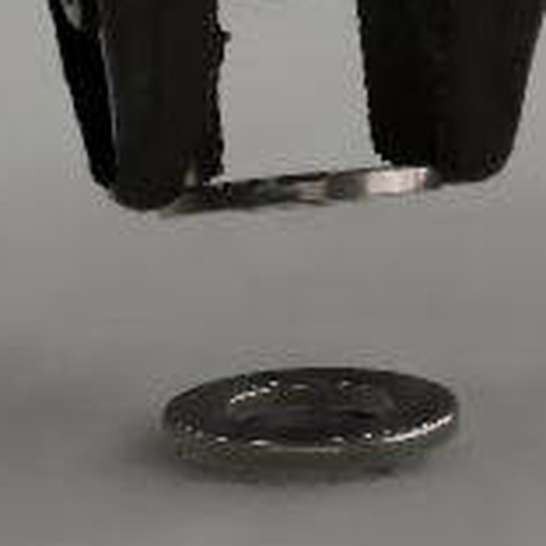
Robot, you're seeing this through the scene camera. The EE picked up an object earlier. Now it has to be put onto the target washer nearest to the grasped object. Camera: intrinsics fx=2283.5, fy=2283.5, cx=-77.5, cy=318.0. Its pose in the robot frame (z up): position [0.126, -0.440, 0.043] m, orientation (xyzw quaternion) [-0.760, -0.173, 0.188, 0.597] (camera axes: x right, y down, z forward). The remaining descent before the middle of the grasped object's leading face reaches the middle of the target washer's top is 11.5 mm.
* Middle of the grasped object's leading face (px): (298, 206)
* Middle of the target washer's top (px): (308, 400)
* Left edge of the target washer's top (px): (159, 406)
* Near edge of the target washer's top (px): (310, 442)
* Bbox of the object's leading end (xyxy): [156, 191, 442, 221]
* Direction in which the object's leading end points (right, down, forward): [0.10, 0.99, 0.01]
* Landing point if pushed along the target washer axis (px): (305, 368)
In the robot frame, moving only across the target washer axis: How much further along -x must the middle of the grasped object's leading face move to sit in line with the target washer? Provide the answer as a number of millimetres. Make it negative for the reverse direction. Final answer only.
-3.2
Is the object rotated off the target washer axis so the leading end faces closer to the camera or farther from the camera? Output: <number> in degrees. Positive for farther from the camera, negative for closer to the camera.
-11
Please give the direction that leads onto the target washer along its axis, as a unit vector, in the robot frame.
[0.00, 0.00, -1.00]
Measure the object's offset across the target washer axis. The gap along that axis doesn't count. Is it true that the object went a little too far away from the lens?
Yes
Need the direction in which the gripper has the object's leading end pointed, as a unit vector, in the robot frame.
[0.12, -0.17, -0.98]
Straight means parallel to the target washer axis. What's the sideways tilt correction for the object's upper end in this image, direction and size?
Right, 3°
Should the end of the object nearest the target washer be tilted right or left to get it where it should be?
left
